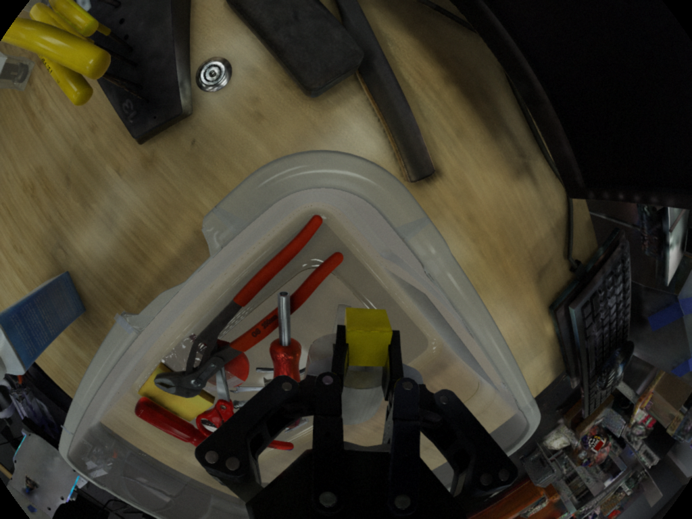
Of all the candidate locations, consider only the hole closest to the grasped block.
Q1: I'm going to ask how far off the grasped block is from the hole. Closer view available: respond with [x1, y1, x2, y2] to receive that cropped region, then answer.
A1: [310, 300, 420, 410]
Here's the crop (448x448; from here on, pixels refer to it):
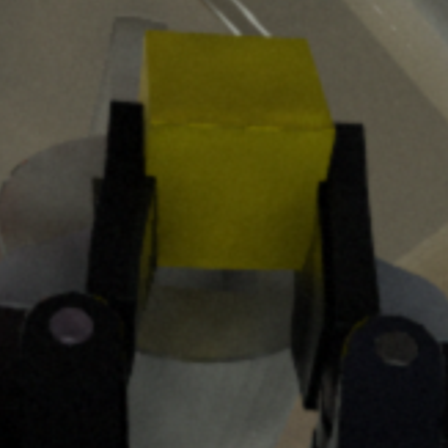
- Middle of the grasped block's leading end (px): [214, 215]
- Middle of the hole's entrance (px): [172, 234]
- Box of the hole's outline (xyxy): [91, 176, 260, 295]
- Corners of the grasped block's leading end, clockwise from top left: [131, 163], [284, 170], [307, 271], [134, 266]
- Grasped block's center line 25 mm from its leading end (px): [235, 77]
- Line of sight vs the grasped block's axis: 52 degrees
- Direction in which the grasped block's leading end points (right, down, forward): [-0.09, 0.94, 0.33]

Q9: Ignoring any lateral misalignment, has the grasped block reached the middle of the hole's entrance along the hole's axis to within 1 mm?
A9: No
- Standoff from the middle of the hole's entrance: 12.7 mm
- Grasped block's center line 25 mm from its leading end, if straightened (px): [257, 79]
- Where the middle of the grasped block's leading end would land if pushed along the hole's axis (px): [195, 276]
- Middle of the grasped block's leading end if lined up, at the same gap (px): [189, 173]

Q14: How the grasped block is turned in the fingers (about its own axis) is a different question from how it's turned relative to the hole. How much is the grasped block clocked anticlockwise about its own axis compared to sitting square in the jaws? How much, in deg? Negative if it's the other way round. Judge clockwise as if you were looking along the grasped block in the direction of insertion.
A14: 5

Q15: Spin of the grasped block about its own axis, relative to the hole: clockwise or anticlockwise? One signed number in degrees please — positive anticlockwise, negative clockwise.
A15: -2

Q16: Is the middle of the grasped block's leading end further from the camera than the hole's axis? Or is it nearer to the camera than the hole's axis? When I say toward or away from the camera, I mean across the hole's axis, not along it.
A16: Nearer

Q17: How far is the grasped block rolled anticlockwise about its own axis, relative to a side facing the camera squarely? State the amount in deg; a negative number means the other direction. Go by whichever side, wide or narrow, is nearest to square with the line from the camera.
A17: 10

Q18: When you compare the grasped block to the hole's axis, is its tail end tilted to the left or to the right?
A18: Left
